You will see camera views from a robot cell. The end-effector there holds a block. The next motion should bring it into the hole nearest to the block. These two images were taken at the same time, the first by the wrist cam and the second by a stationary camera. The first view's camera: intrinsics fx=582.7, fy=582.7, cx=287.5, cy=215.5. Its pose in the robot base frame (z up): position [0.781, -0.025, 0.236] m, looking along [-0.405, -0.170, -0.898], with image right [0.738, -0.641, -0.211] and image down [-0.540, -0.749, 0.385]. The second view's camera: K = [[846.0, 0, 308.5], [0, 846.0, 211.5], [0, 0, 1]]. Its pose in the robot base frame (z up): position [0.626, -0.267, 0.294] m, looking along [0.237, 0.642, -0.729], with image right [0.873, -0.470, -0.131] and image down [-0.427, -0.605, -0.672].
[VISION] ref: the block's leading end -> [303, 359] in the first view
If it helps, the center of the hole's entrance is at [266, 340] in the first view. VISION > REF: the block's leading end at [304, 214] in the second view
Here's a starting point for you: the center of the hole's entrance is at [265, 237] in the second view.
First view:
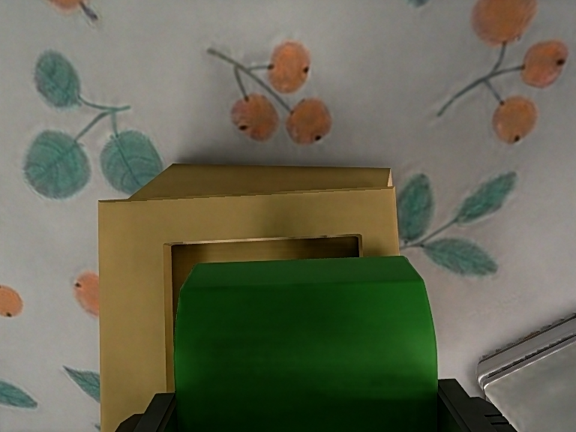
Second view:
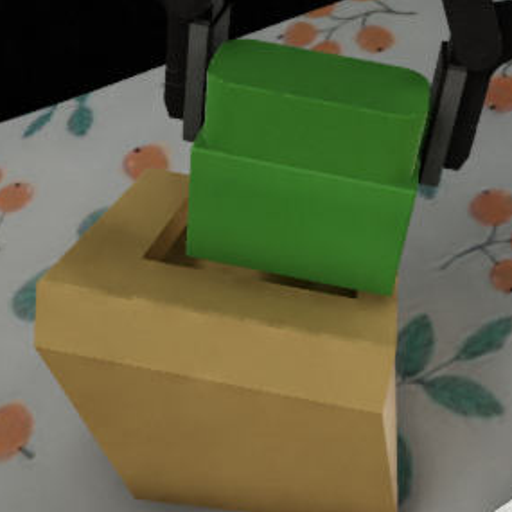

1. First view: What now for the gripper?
Tilt the block's rear end 16° toward the top of the picture, pivoting on its leading end. Shift the block 12.0 mm to the left and 4.3 mm toward the top of the picture. Then guide it straight in.
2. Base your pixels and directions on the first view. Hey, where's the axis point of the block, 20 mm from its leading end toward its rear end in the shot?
[305, 390]
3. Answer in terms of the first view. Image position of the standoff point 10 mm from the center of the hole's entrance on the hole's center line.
[264, 343]
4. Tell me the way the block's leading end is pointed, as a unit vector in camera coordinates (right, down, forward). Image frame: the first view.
[0.00, -0.18, 0.98]
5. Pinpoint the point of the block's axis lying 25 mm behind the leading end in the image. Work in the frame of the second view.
[314, 150]
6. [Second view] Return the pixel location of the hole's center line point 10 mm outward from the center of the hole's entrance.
[270, 210]
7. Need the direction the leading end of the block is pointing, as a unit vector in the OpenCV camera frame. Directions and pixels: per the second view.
[-0.12, 0.79, 0.60]
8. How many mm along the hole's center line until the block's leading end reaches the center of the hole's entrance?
12.6 mm
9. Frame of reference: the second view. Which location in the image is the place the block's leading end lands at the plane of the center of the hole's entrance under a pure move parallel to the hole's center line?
[298, 249]
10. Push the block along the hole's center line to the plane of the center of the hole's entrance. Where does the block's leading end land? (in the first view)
[303, 353]
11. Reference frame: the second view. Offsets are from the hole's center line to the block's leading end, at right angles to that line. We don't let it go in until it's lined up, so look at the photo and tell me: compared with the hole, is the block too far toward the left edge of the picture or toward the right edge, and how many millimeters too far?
Toward the right edge, 11.4 mm
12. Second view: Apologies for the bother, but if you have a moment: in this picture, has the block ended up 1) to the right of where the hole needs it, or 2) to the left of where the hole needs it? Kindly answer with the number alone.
1
